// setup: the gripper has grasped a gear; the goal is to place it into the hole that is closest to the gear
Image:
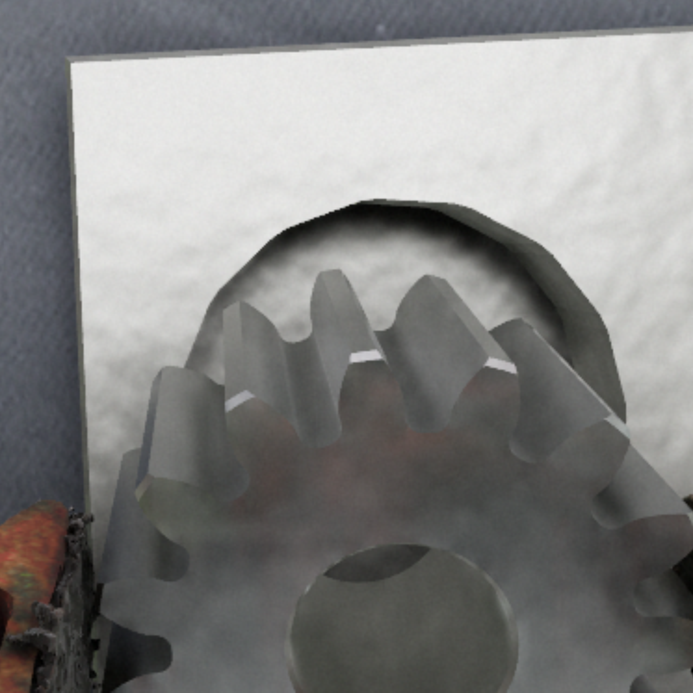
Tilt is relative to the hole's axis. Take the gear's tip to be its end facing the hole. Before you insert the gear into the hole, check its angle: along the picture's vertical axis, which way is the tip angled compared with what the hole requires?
Up

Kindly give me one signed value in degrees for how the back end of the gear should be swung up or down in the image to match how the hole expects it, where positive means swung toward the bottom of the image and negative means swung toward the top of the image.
-11°

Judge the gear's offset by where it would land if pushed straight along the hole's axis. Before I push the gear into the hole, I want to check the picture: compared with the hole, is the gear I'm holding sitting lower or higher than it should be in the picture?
lower

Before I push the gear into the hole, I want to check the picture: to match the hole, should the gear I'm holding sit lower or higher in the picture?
higher

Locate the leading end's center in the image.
(359, 501)

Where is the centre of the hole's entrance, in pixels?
(399, 420)

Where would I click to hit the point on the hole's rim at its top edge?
(401, 197)

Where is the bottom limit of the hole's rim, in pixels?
(397, 640)

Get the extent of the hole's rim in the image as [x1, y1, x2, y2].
[179, 200, 625, 640]

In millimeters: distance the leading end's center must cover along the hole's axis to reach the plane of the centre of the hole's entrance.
Unclear when looking along the axis: about 2 to 15 mm. A side view would settle it.

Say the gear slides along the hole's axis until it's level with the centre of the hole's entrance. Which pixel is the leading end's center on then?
(342, 474)
